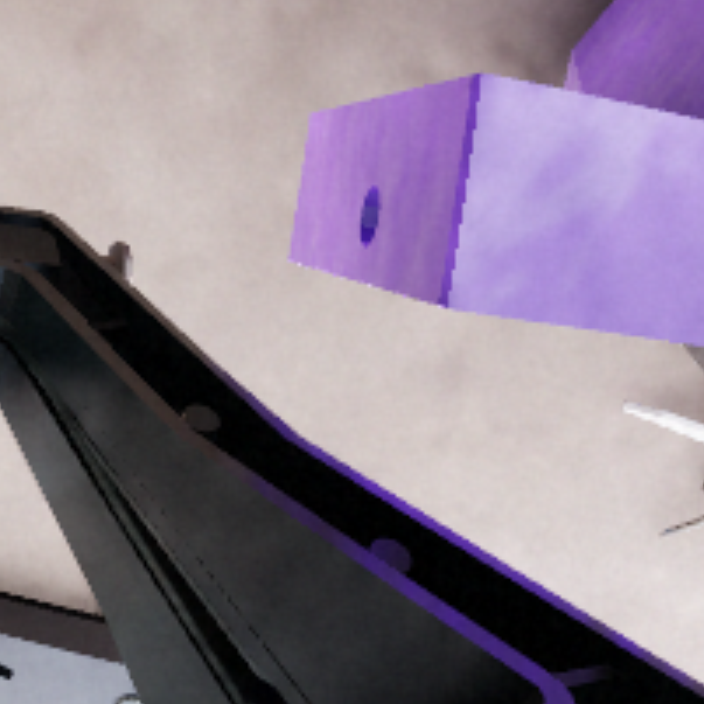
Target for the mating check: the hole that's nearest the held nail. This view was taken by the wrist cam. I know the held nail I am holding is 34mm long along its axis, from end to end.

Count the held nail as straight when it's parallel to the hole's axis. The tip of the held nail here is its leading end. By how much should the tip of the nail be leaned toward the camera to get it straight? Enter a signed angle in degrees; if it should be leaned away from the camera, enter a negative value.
21°
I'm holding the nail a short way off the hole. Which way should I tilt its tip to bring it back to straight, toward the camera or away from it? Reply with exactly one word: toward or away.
toward
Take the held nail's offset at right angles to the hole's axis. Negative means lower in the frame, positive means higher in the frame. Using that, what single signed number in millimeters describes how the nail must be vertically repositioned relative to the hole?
+7.8 mm
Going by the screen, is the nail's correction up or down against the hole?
The correction is up on the screen.
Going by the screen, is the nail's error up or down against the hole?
The error is down on the screen.
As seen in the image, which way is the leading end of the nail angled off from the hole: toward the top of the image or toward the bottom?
top
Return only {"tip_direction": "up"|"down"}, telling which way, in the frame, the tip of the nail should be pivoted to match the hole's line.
{"tip_direction": "down"}
